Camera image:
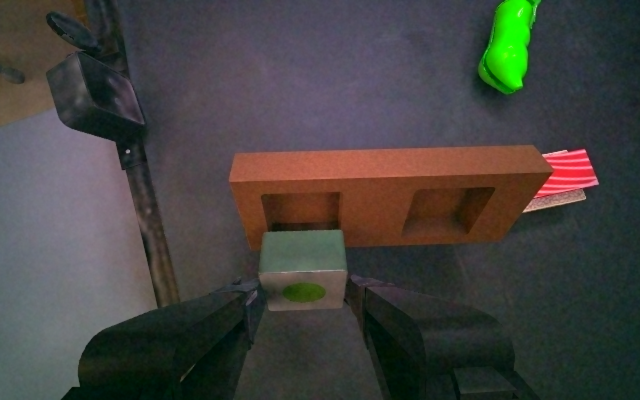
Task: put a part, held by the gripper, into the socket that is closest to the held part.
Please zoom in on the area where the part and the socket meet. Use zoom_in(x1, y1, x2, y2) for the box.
zoom_in(210, 140, 390, 320)
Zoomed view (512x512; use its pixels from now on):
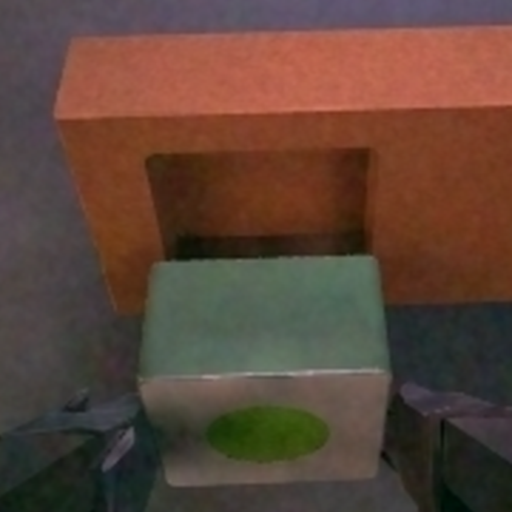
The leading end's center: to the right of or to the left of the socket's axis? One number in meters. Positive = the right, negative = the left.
+0.0002
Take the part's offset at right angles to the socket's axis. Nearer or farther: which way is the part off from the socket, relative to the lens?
Farther
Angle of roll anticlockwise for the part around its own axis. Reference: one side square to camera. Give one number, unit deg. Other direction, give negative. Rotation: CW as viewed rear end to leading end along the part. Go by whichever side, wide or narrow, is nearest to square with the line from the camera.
+2
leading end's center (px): (268, 320)
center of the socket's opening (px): (267, 225)
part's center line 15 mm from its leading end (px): (268, 398)
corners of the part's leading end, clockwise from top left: (148, 260), (379, 252), (367, 370), (175, 377)
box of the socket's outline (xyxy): [142, 146, 380, 290]
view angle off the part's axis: 57°
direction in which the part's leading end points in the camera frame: [-0.04, -0.73, 0.68]
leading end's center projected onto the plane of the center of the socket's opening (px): (268, 261)
